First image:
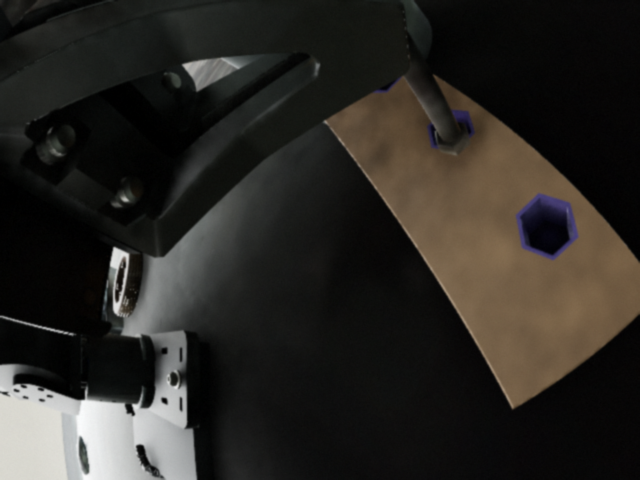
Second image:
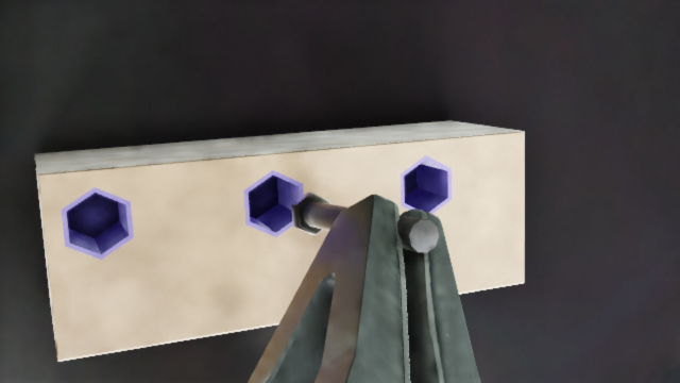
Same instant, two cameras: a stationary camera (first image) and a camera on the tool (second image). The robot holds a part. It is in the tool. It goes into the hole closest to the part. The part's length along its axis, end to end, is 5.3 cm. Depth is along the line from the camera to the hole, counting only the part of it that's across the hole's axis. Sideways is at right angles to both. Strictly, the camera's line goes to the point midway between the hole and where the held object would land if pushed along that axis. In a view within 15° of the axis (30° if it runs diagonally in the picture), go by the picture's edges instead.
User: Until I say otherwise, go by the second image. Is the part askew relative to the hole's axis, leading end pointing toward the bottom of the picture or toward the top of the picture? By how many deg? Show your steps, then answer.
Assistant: Leading end at (308, 213)
50 mm back along its center line: (415, 234)
If it were straight, that would be at (409, 266)
The difference has a component of 31.2 px toward the top of the picture
At about 6.12 px/mm, that's 31.2 / 6.12 = 5.1 mm
Its rear end leans asin(5.1 / 50) = 6° that way, so its leading end points toward the bottom of the picture
=> Down, 6°

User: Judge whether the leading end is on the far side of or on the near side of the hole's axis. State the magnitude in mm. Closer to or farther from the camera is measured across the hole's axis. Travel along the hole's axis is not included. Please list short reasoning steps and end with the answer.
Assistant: The second image: leading end at (308, 213), hole at (274, 204)
The first image: leading end at (454, 142), hole at (450, 129)
Let g be the gap along the axis, d the offset away from the second image's camera, and s the offset downward in the second image
s ≈ -1.8 mm
In the second image it looks 7.4 mm out along the axis: 0.34 g + 0.94 d + 0.01 s = 7.4
In the first image it looks -3.3 mm out along the axis: 0.63 g - 0.71 d + 0.3 s = -3.3
Solving: g = 3.2 mm, d = 6.7 mm
=> Far side, 6.7 mm
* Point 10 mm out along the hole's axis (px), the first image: (434, 109)
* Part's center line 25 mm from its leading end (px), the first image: (418, 75)
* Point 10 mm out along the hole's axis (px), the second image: (288, 211)
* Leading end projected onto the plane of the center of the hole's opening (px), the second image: (303, 210)
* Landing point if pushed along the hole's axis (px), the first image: (459, 147)

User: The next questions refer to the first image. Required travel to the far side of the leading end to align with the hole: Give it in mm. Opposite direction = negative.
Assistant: 6.9
